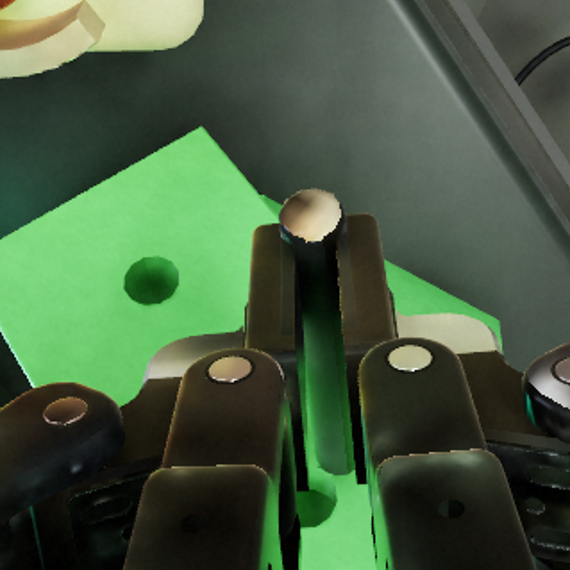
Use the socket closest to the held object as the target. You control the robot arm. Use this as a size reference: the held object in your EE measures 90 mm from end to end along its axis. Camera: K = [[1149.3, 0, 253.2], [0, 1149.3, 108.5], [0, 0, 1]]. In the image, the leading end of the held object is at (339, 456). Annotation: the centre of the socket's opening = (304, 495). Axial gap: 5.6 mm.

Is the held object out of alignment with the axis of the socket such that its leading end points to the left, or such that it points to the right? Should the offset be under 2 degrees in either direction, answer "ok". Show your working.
Leading end at (339, 456)
50 mm back along its center line: (324, 340)
If it were straight, that would be at (327, 336)
The difference has a component of 3.1 px to the left
At about 5.91 px/mm, that's 3.1 / 5.91 = 0.5 mm
Its back end leans asin(0.5 / 50) = 1° that way, so its leading end points to the right
Answer: ok

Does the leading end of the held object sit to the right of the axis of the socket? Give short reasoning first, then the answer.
Leading end at (339, 456), socket at (304, 495)
Gap along the axis ≈ 5.6 mm
Pushed straight in, it lands at (340, 467)
Its miss has a component of 39.1 px to the right
Scale that way ≈ 4.87 px/mm
Offset = 39.1 / 4.87 = 8.0 mm
Answer: Yes

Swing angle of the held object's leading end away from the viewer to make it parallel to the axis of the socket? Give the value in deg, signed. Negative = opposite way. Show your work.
If it were straight, the held object would be seen about 23° from end-on
It's seen about 22° from end-on
Its back end leans 23 - 22 = 1° toward the viewer, so its leading end points away from the viewer
Answer: -1

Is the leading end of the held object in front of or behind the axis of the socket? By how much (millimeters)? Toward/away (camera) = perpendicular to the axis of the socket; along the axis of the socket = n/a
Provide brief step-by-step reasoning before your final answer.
Leading end at (339, 456), socket at (304, 495)
Gap along the axis ≈ 5.6 mm
Pushed straight in, it lands at (340, 467)
Its miss has a component of 23.9 px away from the viewer
Scale that way ≈ 4.76 px/mm
Offset = 23.9 / 4.76 = 5.0 mm
Answer: Behind, 5.0 mm
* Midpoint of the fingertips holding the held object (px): (319, 278)
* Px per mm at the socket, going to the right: 4.9
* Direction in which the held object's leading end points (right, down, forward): [0.11, 0.62, 0.77]
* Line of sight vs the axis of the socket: 21 degrees
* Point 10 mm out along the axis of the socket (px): (301, 476)
